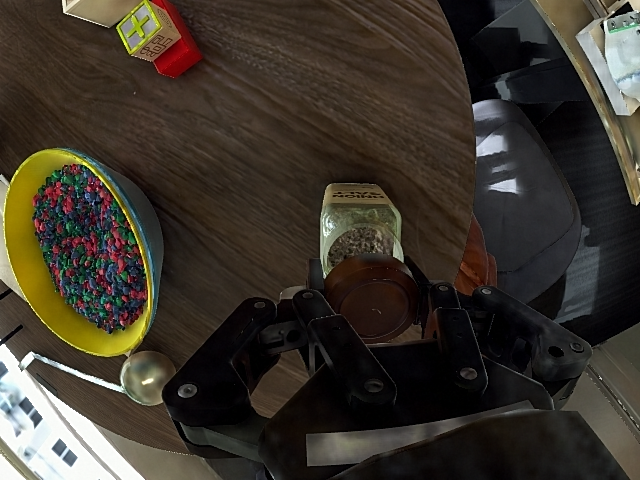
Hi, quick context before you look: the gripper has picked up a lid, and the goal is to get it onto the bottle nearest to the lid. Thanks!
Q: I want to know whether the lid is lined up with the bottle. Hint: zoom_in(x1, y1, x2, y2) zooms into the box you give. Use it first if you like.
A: zoom_in(300, 190, 480, 370)
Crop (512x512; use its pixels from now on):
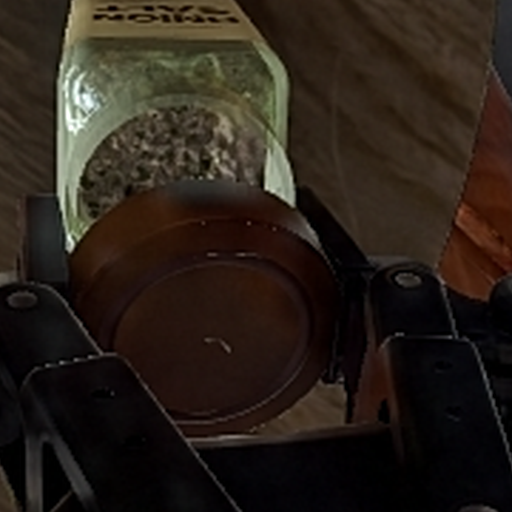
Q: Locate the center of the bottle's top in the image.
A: (180, 205)
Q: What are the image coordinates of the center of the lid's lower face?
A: (194, 297)
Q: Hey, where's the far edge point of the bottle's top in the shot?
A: (199, 306)
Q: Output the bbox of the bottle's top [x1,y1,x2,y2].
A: [66, 95, 295, 307]
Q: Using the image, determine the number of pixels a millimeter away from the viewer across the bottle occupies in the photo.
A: 5.5
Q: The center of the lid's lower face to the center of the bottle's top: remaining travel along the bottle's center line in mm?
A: 7.3 mm
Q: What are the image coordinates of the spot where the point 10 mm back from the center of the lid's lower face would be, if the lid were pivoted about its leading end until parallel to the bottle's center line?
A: (199, 328)
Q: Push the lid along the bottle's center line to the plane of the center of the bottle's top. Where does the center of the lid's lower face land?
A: (190, 277)
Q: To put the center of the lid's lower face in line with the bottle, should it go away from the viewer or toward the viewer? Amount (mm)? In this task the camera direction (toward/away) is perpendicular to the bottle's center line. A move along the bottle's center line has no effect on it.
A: 13.5 mm toward
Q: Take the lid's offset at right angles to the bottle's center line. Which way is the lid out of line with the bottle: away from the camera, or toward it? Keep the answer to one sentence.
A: It is out of line away from the camera.
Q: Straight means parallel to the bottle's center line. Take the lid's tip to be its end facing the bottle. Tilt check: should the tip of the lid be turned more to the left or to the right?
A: right
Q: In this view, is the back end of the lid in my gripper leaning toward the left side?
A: No
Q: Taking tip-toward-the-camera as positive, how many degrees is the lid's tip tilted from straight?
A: 8.2 degrees
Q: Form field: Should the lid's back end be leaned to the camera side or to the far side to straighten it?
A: The back end should be leaned 8.2° to the camera side.
